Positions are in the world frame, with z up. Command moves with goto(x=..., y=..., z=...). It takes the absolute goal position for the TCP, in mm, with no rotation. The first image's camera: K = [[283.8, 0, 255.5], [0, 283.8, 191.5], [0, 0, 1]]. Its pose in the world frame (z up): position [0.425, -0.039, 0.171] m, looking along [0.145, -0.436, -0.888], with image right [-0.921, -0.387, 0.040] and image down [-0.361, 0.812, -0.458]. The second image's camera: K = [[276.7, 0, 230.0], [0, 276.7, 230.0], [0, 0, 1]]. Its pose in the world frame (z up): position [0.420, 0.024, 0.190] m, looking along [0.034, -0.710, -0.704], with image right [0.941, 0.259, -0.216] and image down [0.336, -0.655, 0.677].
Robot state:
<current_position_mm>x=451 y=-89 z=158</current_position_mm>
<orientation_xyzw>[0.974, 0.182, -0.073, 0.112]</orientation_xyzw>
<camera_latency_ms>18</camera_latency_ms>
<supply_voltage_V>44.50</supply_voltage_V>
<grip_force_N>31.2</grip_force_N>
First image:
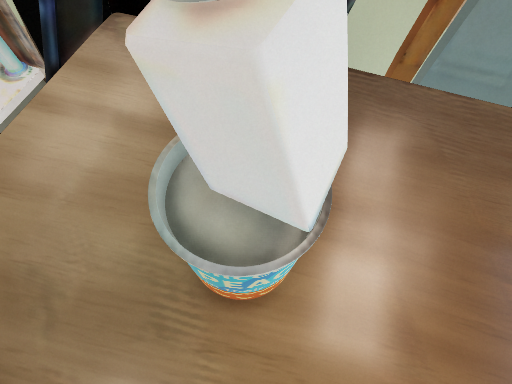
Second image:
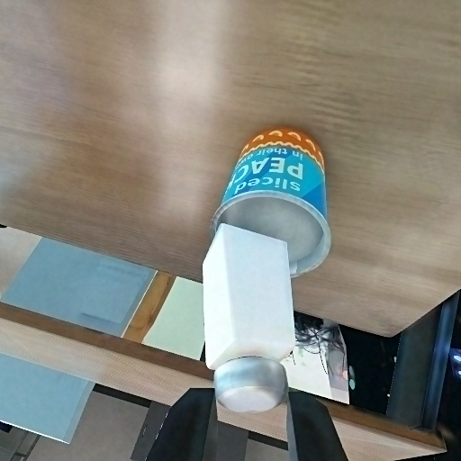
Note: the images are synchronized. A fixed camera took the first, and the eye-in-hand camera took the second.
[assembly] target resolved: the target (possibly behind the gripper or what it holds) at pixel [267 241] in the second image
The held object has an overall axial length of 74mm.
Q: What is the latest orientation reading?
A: [0.974, 0.182, -0.073, 0.112]
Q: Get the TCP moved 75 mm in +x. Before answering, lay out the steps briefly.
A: Now at x=451 y=-89 z=158
Move by x=75 y=0 z=0
x: 451 + 75 = 526
y: -89 + 0 = -89
z: 158 + 0 = 158
So: goto(x=526, y=-89, z=158)
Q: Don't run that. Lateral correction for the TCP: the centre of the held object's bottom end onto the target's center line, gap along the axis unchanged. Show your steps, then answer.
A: Now at x=451 y=-89 z=158
Move by x=12 y=5 z=0
x: 451 + 12 = 463
y: -89 + 5 = -84
z: 158 + 0 = 158
So: goto(x=463, y=-84, z=158)
